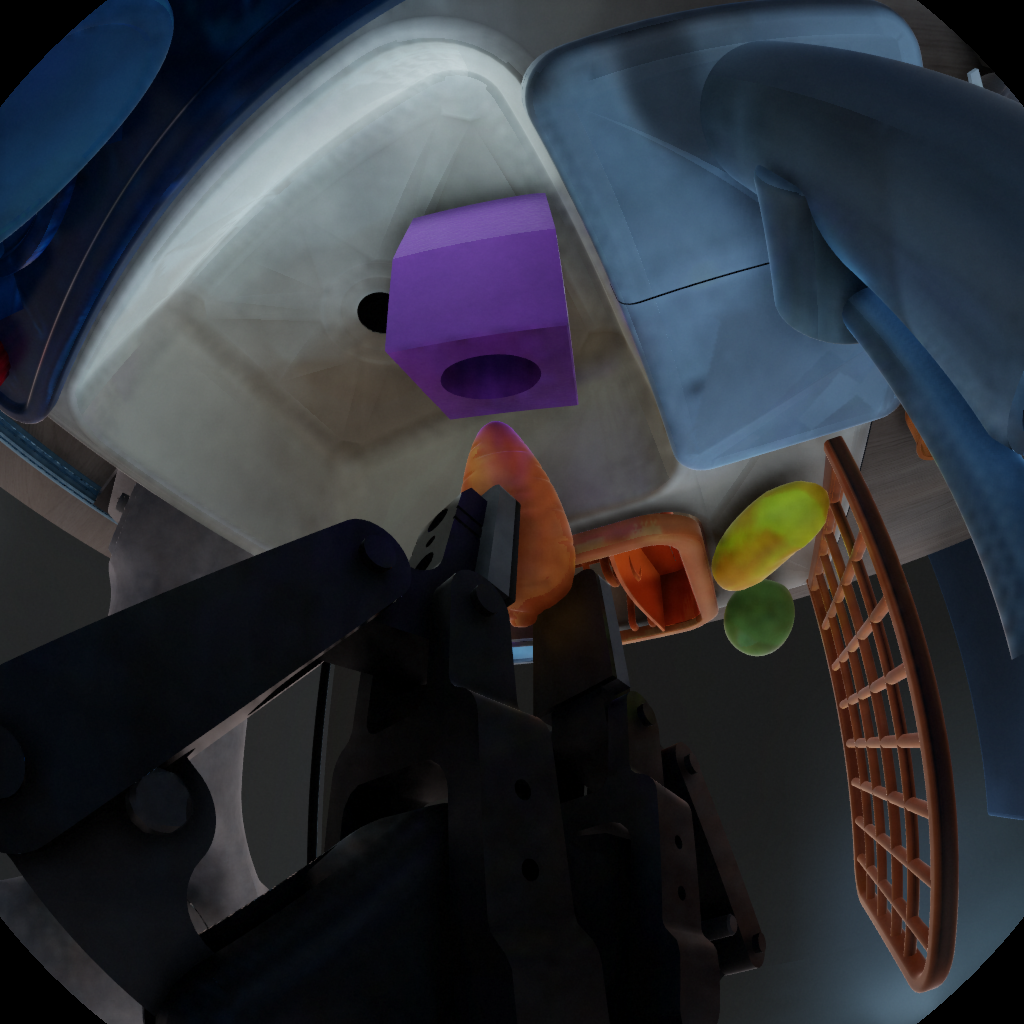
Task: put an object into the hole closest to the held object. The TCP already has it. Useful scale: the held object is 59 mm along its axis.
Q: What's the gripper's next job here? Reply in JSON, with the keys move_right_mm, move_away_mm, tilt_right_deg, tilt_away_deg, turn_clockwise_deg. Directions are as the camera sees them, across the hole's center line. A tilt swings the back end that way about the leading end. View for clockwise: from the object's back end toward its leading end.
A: {"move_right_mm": -0.6, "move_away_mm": -17.6, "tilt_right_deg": -6, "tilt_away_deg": 7, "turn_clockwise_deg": 0}
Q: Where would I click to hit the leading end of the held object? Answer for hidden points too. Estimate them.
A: (495, 423)
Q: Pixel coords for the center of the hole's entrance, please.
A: (491, 379)
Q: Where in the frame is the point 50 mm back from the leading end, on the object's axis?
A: (522, 592)
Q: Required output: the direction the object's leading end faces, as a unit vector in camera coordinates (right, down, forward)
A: [-0.15, -0.95, 0.27]
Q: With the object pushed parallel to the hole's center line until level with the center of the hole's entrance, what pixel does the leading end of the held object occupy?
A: (494, 403)
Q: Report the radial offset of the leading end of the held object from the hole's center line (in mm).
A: 17.6 mm
